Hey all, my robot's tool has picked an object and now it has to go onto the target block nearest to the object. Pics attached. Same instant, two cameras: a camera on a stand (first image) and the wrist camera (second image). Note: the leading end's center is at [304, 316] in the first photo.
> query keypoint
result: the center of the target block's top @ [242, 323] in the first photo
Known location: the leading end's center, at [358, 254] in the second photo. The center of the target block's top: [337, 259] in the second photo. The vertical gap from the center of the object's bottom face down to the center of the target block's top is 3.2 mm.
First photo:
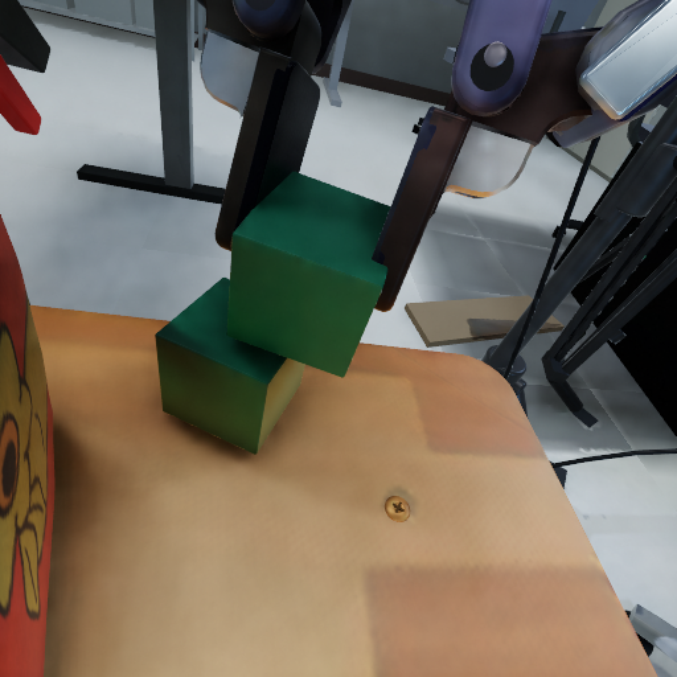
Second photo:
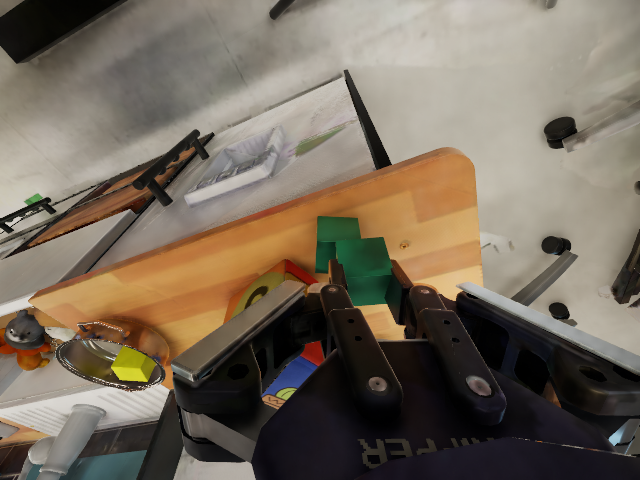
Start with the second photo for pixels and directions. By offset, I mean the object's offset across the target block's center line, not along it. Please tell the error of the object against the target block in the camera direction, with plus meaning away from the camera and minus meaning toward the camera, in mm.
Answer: -5.3 mm
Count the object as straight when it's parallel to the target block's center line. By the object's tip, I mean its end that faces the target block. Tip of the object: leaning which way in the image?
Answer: Left
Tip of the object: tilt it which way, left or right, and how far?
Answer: 2° to the right
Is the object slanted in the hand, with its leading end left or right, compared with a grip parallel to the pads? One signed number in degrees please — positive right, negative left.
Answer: -2
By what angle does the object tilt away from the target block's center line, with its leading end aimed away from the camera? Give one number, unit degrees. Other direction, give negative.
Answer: -7
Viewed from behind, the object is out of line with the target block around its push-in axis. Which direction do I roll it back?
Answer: Clockwise
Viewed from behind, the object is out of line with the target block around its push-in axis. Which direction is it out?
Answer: Counterclockwise
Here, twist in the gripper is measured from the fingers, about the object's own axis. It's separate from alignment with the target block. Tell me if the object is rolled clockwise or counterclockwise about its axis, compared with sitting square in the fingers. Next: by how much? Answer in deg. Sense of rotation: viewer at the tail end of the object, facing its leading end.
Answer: Counterclockwise, 6°
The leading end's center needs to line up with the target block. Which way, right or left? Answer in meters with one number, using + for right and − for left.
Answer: -0.0142
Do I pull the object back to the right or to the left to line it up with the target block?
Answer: left
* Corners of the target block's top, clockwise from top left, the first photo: [152, 333], [223, 275], [318, 314], [267, 385]
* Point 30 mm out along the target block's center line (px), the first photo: [252, 213]
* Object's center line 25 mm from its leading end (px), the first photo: [324, 237]
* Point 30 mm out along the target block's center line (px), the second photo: [339, 293]
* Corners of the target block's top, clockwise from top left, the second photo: [316, 241], [362, 243], [356, 275], [314, 273]
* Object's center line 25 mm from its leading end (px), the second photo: [365, 286]
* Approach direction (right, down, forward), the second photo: [0.01, -0.62, 0.78]
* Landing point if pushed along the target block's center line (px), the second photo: [358, 251]
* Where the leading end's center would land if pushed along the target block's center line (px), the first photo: [302, 326]
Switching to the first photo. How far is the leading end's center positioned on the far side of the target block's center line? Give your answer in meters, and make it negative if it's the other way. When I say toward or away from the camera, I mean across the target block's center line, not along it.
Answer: 0.0026
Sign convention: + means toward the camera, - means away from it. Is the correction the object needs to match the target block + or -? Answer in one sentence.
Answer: The correction is +.
